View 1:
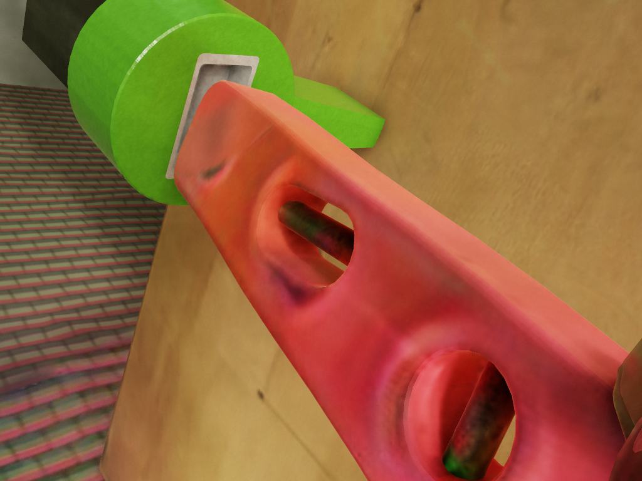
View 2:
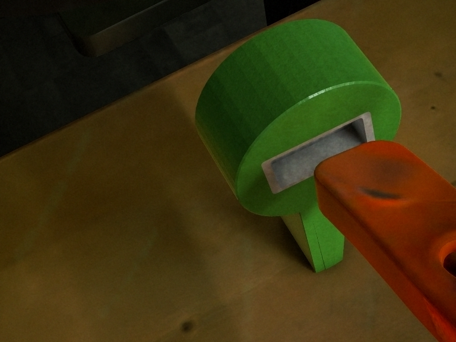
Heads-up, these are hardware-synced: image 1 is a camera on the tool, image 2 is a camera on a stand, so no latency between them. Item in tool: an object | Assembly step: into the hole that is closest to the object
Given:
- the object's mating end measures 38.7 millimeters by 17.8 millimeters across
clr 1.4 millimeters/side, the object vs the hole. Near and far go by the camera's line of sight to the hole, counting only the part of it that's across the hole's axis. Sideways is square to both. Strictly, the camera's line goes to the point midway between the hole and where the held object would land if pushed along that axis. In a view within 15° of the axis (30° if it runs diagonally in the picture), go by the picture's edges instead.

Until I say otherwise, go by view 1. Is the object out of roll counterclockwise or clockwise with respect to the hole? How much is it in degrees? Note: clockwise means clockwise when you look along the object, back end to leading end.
clockwise, 10°

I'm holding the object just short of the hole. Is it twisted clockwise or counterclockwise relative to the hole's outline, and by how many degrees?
Clockwise, 10 degrees.

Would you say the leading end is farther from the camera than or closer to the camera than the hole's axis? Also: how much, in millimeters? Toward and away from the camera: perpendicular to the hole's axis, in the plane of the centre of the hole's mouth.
closer, 10 mm

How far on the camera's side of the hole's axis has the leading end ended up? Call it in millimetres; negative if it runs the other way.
+10

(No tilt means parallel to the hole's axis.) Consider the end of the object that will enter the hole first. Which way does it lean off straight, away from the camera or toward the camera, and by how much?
Away from the camera, 13°

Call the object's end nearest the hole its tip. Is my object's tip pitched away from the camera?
Yes.

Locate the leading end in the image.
(214,130)

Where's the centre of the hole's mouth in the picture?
(212,118)

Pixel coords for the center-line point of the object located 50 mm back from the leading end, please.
(279,198)

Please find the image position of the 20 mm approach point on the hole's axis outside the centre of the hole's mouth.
(242,145)

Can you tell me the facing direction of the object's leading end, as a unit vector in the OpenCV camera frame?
[-0.47, -0.49, 0.73]

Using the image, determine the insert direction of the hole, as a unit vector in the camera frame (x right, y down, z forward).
[-0.62, -0.56, 0.56]

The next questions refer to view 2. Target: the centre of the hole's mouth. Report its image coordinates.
(320,153)

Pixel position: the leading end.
(348,166)

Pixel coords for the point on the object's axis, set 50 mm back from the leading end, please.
(432,247)

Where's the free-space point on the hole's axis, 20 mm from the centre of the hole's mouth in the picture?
(346,191)

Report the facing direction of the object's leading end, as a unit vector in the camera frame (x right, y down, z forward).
[-0.46, -0.54, 0.71]

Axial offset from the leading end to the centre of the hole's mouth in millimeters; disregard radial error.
16 mm

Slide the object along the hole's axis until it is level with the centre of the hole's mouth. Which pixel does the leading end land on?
(326,135)

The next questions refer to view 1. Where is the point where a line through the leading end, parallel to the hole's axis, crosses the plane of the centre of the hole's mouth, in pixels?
(189,108)
